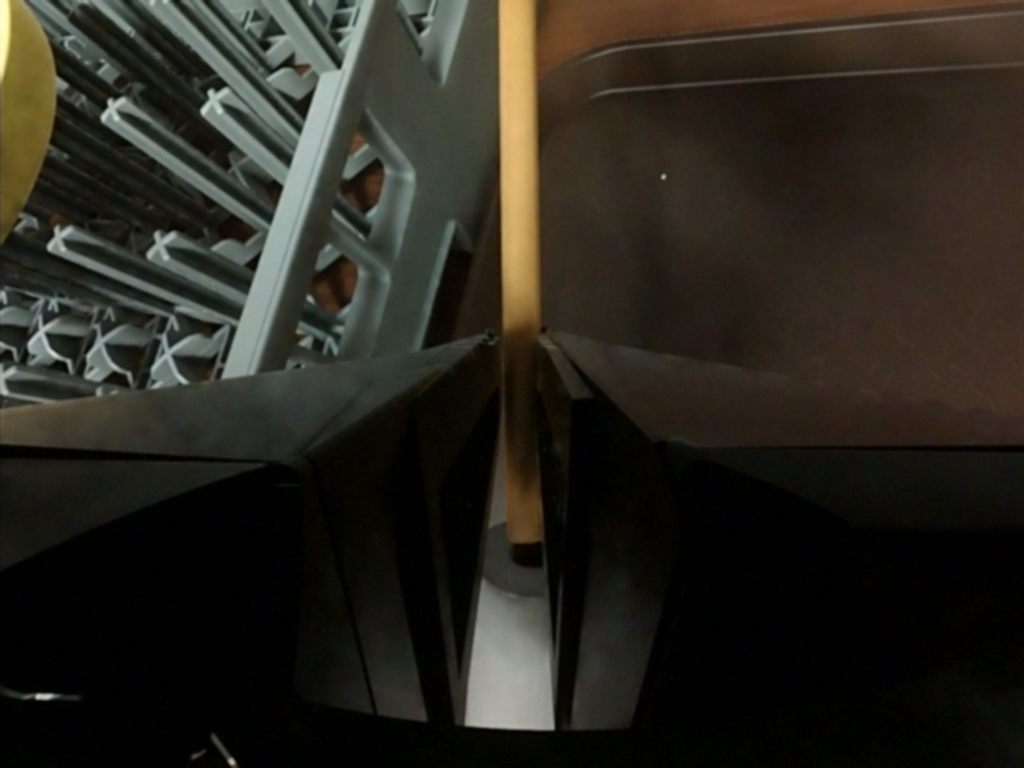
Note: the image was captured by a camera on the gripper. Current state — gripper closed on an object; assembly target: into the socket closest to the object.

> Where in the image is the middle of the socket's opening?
x=531, y=553
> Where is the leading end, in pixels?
x=524, y=539
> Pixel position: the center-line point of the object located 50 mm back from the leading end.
x=521, y=293
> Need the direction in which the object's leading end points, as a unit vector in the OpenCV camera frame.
[0.01, 1.00, -0.03]
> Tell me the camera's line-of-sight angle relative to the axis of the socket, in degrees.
52.4°
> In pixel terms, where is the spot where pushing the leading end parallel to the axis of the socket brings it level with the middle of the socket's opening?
x=522, y=580
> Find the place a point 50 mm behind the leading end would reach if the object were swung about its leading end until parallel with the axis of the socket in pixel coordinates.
x=539, y=288
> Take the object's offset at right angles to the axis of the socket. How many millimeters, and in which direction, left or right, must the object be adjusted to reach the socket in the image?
1.8 mm, right
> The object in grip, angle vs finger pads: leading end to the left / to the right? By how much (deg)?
Right, 1.1°
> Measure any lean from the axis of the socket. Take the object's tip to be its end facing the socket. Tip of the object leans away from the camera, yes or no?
No
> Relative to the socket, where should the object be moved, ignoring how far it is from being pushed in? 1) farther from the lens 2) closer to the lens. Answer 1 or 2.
1
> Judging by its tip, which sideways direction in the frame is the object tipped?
Right
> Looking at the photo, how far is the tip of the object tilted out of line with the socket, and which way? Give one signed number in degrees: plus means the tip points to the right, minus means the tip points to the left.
4.4°
